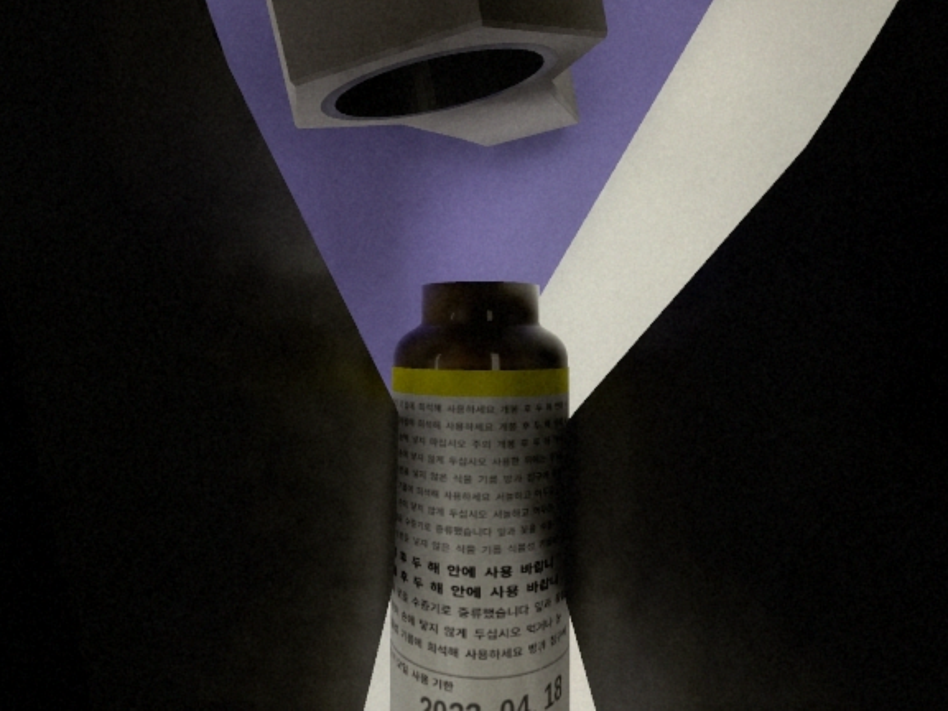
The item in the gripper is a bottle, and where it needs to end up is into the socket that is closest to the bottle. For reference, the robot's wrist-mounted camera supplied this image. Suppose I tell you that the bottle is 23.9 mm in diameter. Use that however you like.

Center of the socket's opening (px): (439, 87)
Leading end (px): (480, 286)
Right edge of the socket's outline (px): (543, 63)
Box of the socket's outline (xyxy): [335, 48, 543, 117]
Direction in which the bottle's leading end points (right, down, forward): [0.00, -1.00, 0.03]
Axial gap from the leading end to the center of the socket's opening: 28 mm
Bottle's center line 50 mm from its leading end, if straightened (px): (548, 622)
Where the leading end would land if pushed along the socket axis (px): (438, 81)
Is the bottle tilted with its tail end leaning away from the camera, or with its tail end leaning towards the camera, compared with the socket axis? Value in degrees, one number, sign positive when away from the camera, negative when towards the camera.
-9
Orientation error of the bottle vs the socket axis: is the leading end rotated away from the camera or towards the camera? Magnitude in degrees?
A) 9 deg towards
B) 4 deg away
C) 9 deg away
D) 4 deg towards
C
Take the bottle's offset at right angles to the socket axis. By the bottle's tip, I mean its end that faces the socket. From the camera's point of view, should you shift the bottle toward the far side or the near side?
The far side
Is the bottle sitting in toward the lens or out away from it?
in
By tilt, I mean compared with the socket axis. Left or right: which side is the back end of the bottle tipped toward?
Left
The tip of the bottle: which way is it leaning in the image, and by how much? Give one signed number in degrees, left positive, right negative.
-12°
